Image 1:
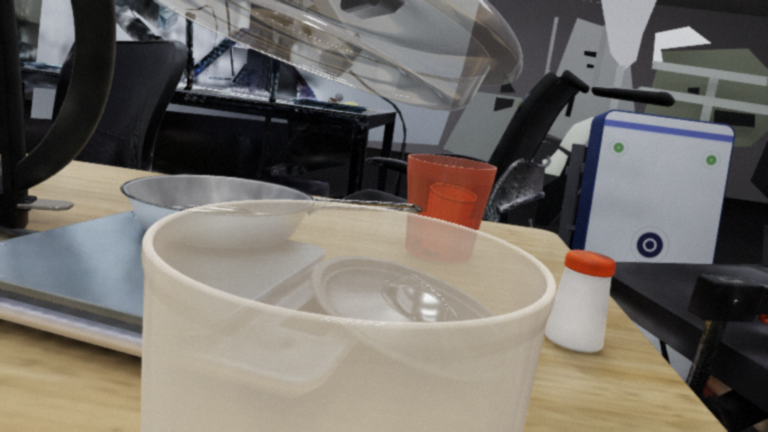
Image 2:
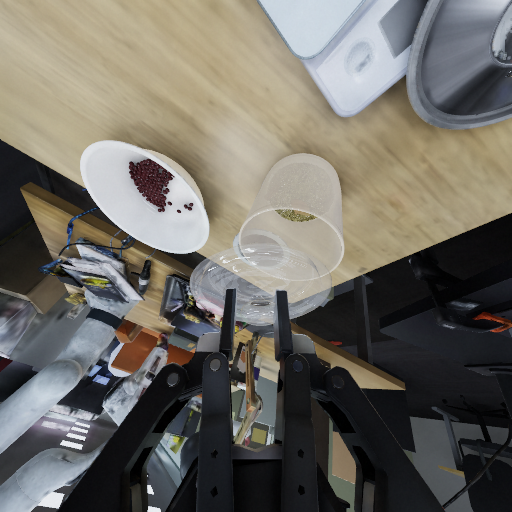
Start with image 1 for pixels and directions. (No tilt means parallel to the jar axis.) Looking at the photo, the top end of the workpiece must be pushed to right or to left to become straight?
left

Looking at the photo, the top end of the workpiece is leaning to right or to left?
right

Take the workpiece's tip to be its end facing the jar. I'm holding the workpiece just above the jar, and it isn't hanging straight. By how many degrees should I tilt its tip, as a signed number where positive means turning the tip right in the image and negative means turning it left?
13°

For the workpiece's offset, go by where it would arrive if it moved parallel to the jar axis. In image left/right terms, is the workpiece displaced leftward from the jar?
Yes

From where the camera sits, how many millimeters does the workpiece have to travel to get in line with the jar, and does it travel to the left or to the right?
17.4 mm, to the right

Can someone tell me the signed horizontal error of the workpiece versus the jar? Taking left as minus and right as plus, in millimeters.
-17.4 mm

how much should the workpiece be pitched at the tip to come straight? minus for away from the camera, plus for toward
-5°

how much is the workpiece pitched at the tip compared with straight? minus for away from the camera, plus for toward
+5°

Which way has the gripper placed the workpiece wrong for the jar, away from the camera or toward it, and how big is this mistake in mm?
Away from the camera, 4.0 mm.

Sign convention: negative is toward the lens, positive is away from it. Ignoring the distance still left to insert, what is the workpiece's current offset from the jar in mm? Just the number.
4.0

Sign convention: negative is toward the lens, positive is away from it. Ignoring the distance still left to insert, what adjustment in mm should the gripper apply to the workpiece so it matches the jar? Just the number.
-4.0
